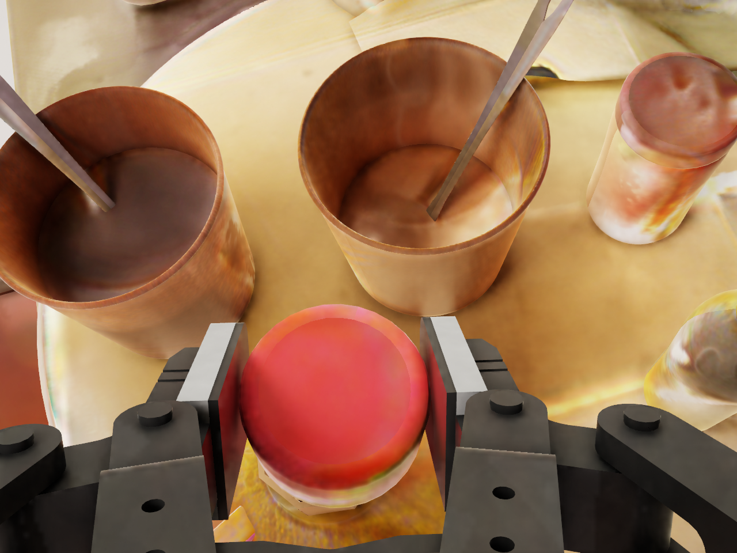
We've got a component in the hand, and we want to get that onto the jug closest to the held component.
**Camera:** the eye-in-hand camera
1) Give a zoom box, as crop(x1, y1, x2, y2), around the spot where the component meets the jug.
crop(130, 233, 450, 553)
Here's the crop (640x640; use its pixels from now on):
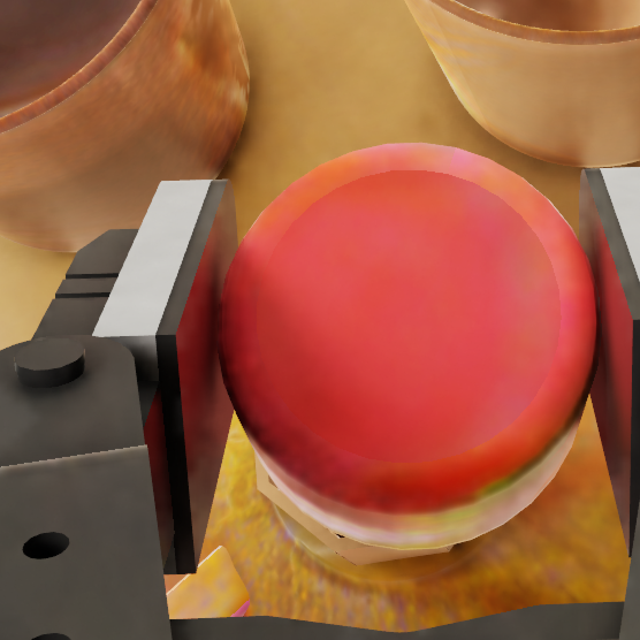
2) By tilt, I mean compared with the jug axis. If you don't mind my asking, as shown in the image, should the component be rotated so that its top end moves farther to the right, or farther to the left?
Its top end should move 6.0° farther to the left.
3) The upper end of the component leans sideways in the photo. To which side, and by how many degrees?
Right, 6.0°
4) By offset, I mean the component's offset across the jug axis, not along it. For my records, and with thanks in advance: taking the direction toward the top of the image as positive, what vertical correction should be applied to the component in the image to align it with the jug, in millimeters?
-0.7 mm
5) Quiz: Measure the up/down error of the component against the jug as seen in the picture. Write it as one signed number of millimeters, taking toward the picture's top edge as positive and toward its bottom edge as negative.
+0.7 mm
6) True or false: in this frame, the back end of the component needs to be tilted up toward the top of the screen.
False
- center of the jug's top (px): [372, 421]
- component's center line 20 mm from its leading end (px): [410, 316]
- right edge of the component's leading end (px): [585, 376]
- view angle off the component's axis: 15.5°
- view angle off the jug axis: 13.6°
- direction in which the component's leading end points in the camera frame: [-0.02, 0.44, 0.90]
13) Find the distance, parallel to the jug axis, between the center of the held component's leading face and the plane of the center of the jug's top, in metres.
Can't tell exactly from nearly end-on: probably 0.0140 to 0.0330 m. A side view would settle it.
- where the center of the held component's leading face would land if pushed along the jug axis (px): [436, 414]
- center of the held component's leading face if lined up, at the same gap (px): [341, 382]
